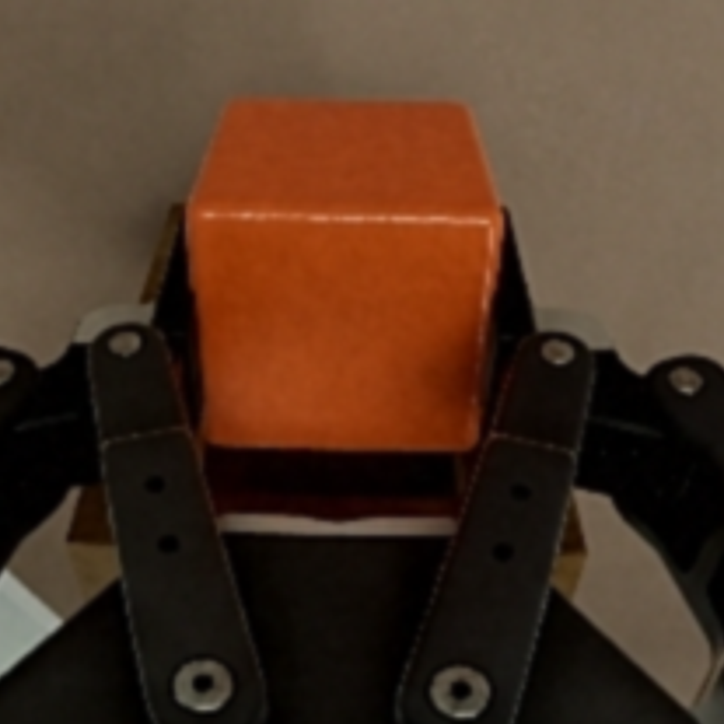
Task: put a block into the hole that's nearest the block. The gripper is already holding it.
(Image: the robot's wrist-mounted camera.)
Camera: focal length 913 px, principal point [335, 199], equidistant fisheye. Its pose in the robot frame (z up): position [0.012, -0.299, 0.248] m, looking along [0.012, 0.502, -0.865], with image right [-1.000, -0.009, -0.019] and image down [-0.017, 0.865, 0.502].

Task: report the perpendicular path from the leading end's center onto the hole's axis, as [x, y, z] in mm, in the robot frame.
[2.6, 0.0, 2.2]

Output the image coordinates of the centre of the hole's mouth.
[329, 401]

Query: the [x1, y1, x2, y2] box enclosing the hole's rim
[185, 321, 466, 497]

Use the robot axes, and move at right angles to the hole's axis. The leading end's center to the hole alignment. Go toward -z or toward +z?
+z

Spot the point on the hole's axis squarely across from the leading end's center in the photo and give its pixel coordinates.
[329, 379]

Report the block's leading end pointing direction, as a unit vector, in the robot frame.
[0.00, 1.00, 0.06]

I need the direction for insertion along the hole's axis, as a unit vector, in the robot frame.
[0.00, 1.00, 0.00]

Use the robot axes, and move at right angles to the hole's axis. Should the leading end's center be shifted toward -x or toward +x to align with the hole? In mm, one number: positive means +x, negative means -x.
2.6

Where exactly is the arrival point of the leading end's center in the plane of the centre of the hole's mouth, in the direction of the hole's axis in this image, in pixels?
[342, 394]

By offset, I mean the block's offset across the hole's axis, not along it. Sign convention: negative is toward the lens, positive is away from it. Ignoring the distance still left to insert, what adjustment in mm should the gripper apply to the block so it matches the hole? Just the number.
-2.2

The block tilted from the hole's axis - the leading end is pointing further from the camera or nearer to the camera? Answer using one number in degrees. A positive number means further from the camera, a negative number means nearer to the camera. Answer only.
-4

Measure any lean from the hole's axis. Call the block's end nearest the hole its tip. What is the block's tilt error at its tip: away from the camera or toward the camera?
The tip is off by 4° toward the camera.

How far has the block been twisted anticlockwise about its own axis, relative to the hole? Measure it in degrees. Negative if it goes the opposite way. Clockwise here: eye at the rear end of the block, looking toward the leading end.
0

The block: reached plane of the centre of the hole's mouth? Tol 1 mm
no

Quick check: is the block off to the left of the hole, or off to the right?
It's off to the right.

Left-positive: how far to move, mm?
2.6 mm

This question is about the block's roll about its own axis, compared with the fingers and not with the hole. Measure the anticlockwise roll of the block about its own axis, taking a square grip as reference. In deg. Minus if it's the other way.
0

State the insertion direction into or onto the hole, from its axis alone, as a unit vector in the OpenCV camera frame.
[-0.01, 0.86, 0.50]
